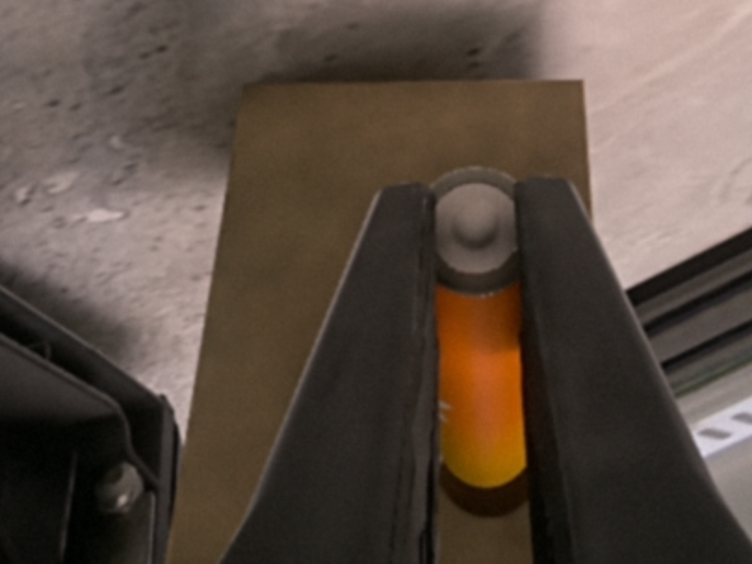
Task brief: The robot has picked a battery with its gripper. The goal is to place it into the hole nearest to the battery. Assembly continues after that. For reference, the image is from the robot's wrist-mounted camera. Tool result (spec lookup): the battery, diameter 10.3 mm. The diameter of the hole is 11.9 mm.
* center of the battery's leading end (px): (486, 431)
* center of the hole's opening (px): (488, 449)
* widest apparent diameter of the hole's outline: 133 px
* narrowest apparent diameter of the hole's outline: 113 px
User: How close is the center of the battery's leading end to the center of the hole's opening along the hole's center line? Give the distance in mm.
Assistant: Hard to tell when looking along the axis: probably 0 to 11 mm. A side view would help.
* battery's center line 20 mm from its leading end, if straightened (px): (479, 367)
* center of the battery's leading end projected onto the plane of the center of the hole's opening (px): (487, 443)
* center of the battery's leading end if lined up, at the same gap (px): (487, 437)
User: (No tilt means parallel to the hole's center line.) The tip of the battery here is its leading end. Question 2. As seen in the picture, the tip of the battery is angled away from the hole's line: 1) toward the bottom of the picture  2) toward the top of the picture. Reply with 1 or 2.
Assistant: 1
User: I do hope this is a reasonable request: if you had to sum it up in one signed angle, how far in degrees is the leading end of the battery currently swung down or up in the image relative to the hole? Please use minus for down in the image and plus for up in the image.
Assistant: -4°
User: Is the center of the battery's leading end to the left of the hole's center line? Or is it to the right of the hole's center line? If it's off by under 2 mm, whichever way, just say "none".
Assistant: none
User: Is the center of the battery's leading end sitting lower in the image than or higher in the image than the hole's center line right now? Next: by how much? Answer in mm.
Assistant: 0.5 mm higher
